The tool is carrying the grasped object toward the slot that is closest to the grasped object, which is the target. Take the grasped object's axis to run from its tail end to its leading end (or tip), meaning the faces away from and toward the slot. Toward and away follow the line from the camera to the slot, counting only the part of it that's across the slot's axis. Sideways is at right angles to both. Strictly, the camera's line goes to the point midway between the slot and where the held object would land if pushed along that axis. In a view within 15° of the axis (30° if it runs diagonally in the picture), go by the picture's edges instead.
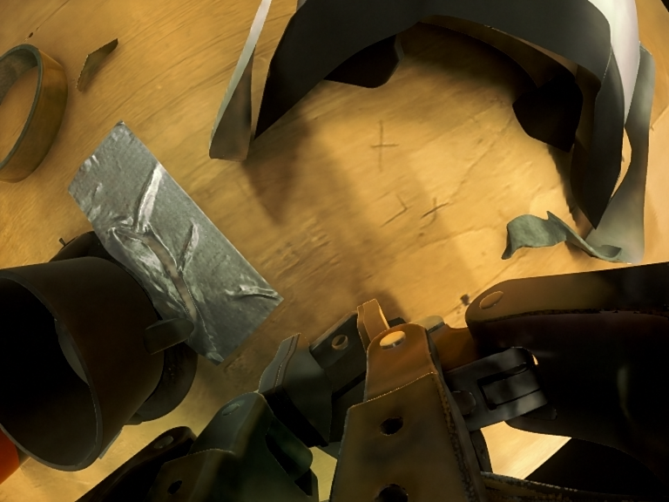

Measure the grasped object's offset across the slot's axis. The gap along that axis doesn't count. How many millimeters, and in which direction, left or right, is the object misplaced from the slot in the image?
3.9 mm, right

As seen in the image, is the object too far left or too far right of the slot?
Too far right

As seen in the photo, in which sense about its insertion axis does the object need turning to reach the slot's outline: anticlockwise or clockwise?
clockwise

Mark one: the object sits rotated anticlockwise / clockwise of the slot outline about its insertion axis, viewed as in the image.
anticlockwise

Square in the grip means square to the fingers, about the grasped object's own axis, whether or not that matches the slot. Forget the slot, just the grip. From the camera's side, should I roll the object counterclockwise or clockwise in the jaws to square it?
clockwise

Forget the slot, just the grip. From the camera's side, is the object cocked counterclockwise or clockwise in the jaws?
counterclockwise

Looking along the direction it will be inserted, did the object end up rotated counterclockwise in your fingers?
Yes

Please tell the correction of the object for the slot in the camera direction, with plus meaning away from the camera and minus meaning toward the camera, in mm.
-3.8 mm

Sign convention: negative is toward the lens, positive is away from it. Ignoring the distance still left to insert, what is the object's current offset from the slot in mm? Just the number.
3.8
